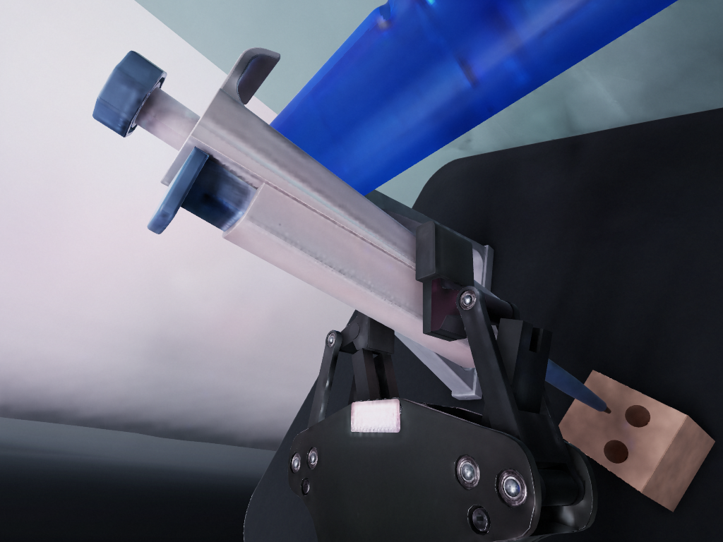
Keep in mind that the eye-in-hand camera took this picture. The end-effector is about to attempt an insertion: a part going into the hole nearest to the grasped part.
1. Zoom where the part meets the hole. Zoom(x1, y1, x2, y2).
zoom(570, 380, 670, 480)
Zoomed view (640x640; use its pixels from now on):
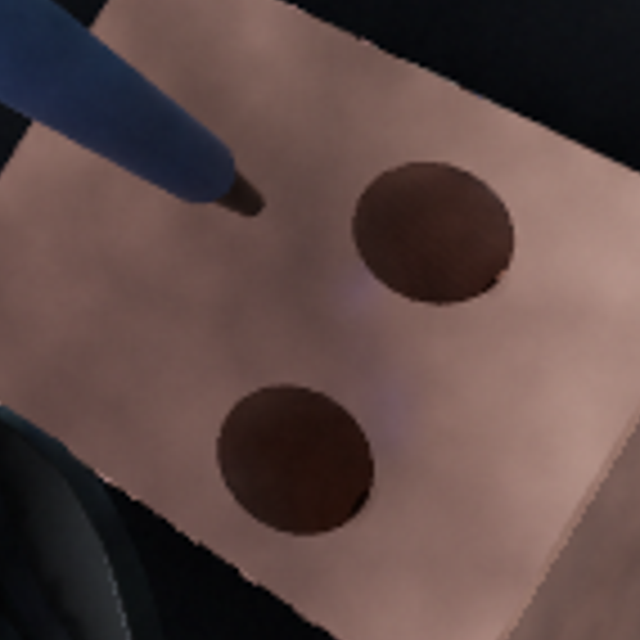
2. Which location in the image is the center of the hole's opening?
(431,232)
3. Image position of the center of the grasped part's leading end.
(247,201)
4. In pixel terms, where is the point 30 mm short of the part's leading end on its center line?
(66,79)
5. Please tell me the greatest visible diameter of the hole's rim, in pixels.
164 px
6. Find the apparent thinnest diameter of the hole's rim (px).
140 px
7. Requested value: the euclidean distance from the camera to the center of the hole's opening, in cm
28.1 cm
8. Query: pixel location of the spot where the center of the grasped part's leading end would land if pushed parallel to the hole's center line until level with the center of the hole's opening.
(398,316)
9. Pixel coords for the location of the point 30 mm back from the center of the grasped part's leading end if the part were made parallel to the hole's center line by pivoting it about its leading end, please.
(72,67)
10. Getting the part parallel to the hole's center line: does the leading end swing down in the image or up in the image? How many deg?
Down, 1°
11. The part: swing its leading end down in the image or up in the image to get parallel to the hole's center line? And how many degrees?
Down, 1°
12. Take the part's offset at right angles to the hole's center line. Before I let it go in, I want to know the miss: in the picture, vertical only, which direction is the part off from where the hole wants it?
Down
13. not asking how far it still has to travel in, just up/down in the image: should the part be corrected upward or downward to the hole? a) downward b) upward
b
